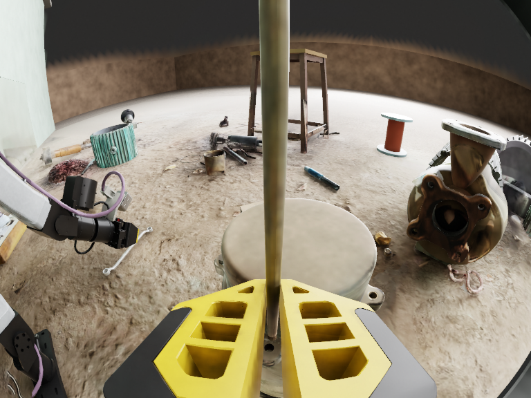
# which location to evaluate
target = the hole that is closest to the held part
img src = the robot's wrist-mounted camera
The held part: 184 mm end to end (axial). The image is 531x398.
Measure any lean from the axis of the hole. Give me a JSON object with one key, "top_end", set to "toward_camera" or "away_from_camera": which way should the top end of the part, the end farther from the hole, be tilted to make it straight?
{"top_end": "away_from_camera"}
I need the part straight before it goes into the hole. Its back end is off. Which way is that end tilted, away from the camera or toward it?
Toward the camera.
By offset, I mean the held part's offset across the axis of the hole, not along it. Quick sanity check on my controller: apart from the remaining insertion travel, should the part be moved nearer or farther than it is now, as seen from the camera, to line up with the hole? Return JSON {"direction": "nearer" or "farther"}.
{"direction": "nearer"}
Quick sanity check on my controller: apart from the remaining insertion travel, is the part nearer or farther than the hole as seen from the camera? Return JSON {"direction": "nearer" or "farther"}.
{"direction": "farther"}
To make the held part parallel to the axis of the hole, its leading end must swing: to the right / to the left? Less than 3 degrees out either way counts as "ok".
ok
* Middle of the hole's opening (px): x=269, y=347
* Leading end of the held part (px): x=272, y=337
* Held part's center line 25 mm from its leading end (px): x=272, y=322
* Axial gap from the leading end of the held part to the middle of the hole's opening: 8 mm
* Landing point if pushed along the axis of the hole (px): x=272, y=342
